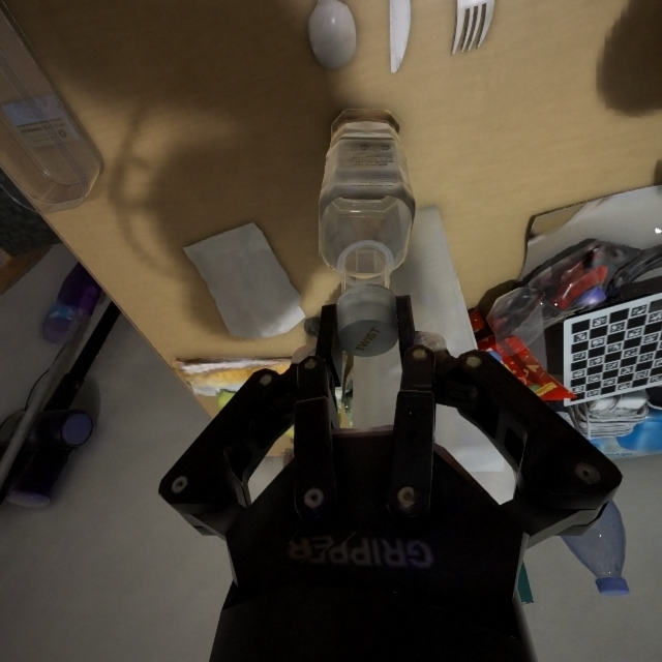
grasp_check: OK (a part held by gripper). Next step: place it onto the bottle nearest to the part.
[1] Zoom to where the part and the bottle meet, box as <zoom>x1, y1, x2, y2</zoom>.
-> <zoom>300, 240, 410, 350</zoom>
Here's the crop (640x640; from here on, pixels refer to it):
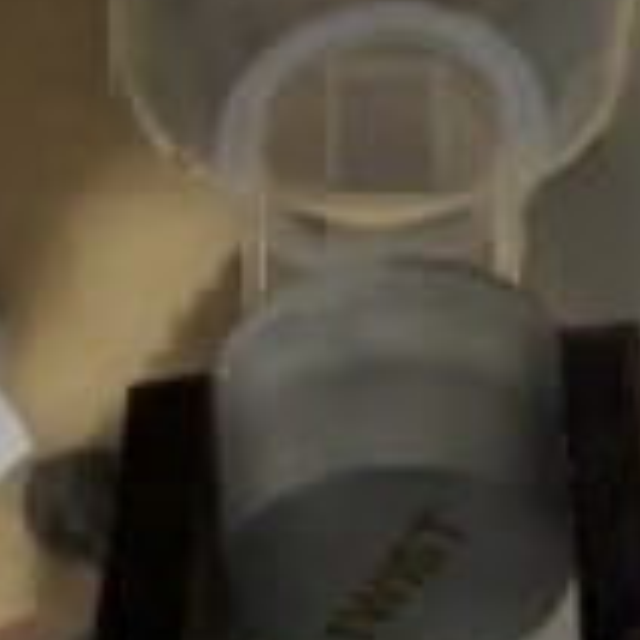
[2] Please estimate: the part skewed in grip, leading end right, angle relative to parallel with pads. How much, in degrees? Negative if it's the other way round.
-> 0
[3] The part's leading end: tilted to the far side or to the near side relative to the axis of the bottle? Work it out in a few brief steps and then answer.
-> Leading end at (388, 388)
20 mm back along its center line: (395, 566)
If it were straight, that would be at (389, 553)
The difference has a component of 13.9 px to the far side
At about 8.5 px/mm, that's 13.9 / 8.5 = 1.6 mm
Its tail end leans asin(1.6 / 20) = 5° that way, so its leading end points to the near side
Final answer: Near side
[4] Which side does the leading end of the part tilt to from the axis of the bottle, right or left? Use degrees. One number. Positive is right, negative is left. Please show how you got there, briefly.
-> Leading end at (388, 388)
20 mm back along its center line: (395, 566)
If it were straight, that would be at (389, 553)
The difference has a component of 5.8 px right
At about 12.35 px/mm, that's 5.8 / 12.35 = 0.5 mm
Its tail end leans asin(0.5 / 20) = 1° that way, so its leading end points left
Final answer: -1
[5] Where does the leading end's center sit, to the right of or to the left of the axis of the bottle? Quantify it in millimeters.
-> Right, 0.5 mm
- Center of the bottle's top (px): (381, 283)
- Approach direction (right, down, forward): [0.06, -0.71, 0.70]
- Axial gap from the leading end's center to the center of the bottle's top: 11.6 mm
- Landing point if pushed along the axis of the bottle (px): (387, 303)
